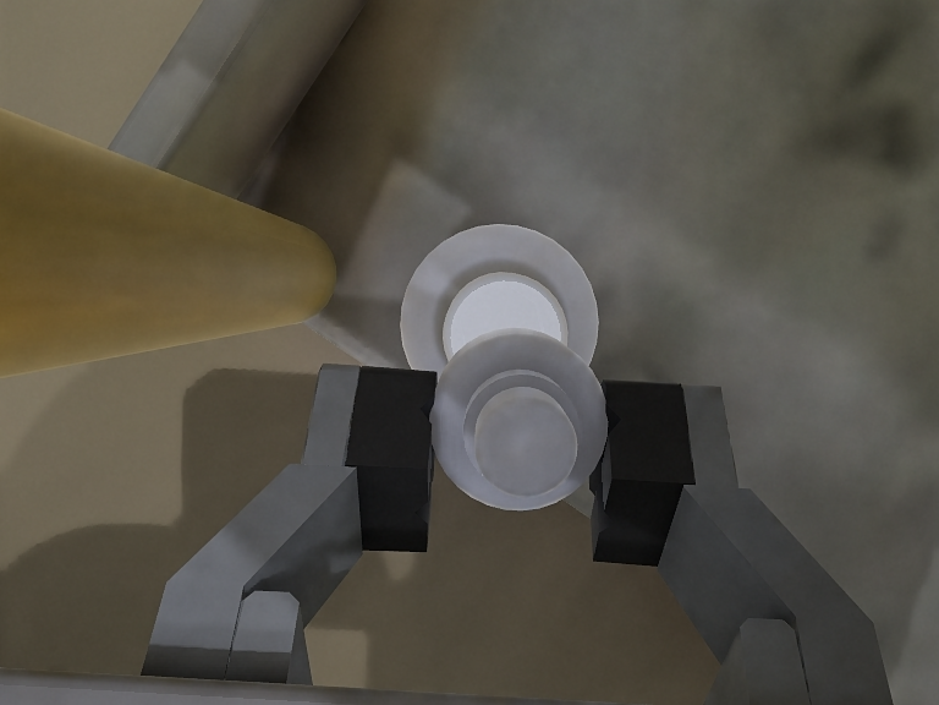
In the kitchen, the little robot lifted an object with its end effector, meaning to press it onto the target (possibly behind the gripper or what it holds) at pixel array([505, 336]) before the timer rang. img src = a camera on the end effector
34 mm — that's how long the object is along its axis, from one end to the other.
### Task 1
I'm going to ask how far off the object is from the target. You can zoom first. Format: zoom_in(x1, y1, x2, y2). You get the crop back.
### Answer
zoom_in(250, 200, 680, 630)
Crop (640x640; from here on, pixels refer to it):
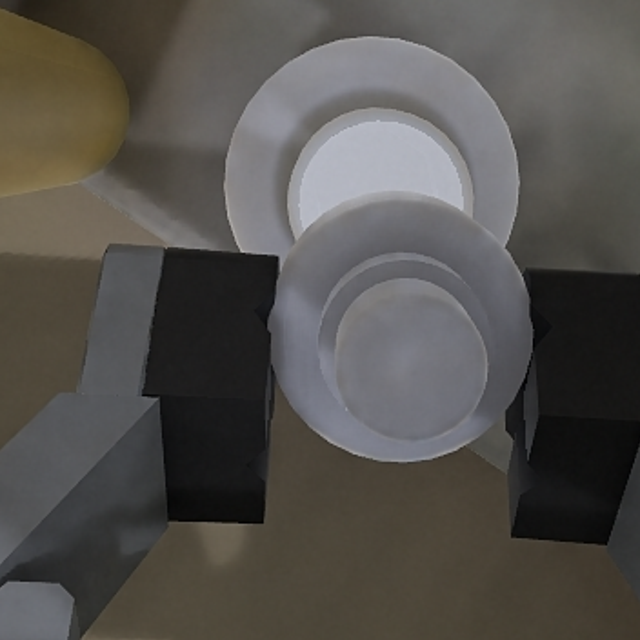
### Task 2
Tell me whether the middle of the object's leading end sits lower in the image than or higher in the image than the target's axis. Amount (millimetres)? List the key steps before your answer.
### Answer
Leading end at (394, 310), target at (381, 203)
Gap along the axis ≈ 2.7 mm
Pushed straight on, it lands at (393, 306)
Its miss has a component of 103.5 px down in the image
Scale that way ≈ 10.76 px/mm
Offset = 103.5 / 10.76 = 9.6 mm
Answer: 9.6 mm lower
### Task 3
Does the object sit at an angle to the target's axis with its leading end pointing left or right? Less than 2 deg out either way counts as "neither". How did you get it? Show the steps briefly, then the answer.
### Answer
Leading end at (394, 310)
30 mm back along its center line: (409, 361)
If it were straight, that would be at (408, 359)
The difference has a component of 1.4 px right
At about 13.98 px/mm, that's 1.4 / 13.98 = 0.1 mm
Its tail end leans asin(0.1 / 30) = 0° that way
Answer: neither
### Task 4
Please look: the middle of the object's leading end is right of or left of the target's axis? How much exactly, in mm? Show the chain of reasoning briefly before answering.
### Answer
Leading end at (394, 310), target at (381, 203)
Gap along the axis ≈ 2.7 mm
Pushed straight on, it lands at (393, 306)
Its miss has a component of 12.2 px right
Scale that way ≈ 10.8 px/mm
Offset = 12.2 / 10.8 = 1.1 mm
Answer: 1.1 mm right
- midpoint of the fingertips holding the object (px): (397, 294)
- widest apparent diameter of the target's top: 178 px
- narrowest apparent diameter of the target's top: 174 px
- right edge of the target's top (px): (470, 203)
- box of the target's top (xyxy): [293, 115, 468, 290]
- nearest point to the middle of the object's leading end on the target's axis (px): (382, 204)
